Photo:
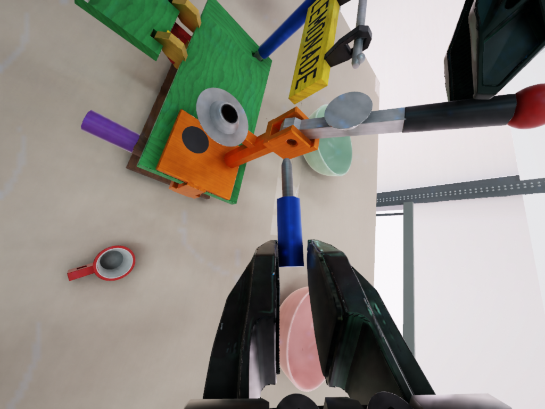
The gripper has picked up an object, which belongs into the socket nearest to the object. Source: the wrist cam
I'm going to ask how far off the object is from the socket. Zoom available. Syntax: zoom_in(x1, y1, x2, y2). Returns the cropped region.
zoom_in(210, 110, 320, 220)
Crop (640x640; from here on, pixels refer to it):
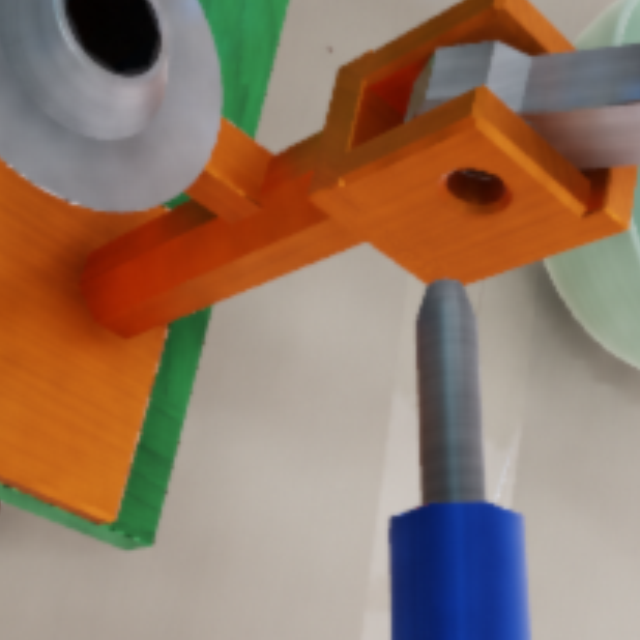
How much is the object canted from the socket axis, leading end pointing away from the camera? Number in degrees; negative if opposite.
+1
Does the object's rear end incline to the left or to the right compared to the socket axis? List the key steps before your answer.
Leading end at (444, 286)
30 mm back along its center line: (457, 582)
If it were straight, that would be at (385, 578)
The difference has a component of 70.7 px to the right
At about 11.15 px/mm, that's 70.7 / 11.15 = 6.3 mm
Its rear end leans asin(6.3 / 30) = 12° that way, so its leading end points to the left
Final answer: Right
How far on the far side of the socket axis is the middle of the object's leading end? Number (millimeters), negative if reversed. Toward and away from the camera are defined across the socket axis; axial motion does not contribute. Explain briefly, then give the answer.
Leading end at (444, 286), socket at (474, 191)
Gap along the axis ≈ 16.5 mm
Pushed straight in, it lands at (473, 143)
Its miss has a component of 47.1 px nearer to the camera
Scale that way ≈ 5.75 px/mm
Offset = 47.1 / 5.75 = 8.2 mm
Final answer: -8.2
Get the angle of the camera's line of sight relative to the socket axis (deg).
56°
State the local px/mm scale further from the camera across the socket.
5.4
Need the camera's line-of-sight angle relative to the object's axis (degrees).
60°
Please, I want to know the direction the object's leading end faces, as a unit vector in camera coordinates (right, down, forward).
[-0.02, -0.95, 0.31]
